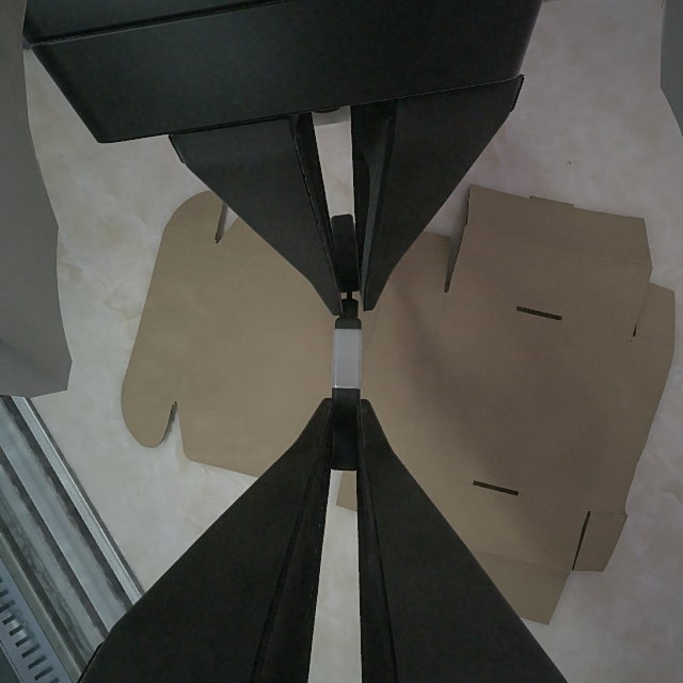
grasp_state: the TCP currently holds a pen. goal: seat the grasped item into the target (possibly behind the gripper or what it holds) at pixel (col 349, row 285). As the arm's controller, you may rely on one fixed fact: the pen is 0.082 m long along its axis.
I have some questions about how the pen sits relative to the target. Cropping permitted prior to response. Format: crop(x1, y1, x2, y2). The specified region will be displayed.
crop(290, 240, 400, 350)
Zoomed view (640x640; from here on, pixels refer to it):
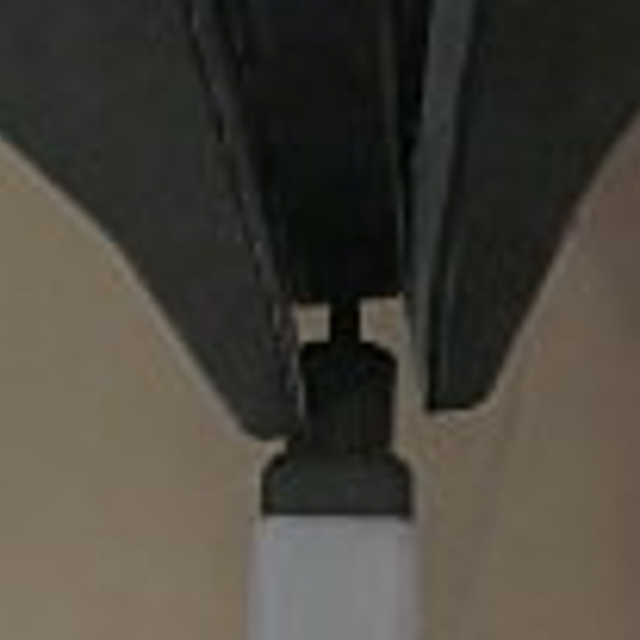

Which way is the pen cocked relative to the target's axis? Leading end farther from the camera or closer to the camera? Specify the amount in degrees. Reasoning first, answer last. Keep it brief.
If it were straight, the pen would be seen about 59° from end-on
It's seen about 63° from end-on
Its tail end leans 63 - 59 = 4° farther from the camera, so its leading end points closer to the camera
Answer: closer, 4°

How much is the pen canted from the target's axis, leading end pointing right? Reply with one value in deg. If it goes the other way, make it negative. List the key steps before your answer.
Leading end at (345, 288)
30 mm back along its center line: (334, 622)
If it were straight, that would be at (385, 613)
The difference has a component of 51.9 px left
At about 12.3 px/mm, that's 51.9 / 12.3 = 4.2 mm
Its tail end leans asin(4.2 / 30) = 8° that way, so its leading end points right
Answer: 8

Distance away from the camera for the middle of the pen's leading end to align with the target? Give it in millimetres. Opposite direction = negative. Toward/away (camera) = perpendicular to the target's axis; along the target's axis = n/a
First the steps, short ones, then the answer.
Leading end at (345, 288), target at (346, 265)
Gap along the axis ≈ 2.0 mm
Pushed straight in, it lands at (343, 268)
Its miss has a component of 2.2 px farther from the camera
Scale that way ≈ 6.09 px/mm
Offset = 2.2 / 6.09 = 0.4 mm
Answer: -0.4

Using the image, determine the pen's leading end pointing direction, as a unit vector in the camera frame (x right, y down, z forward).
[0.04, -0.97, 0.24]

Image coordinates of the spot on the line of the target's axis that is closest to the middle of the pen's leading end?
(349, 285)

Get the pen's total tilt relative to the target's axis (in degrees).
9°
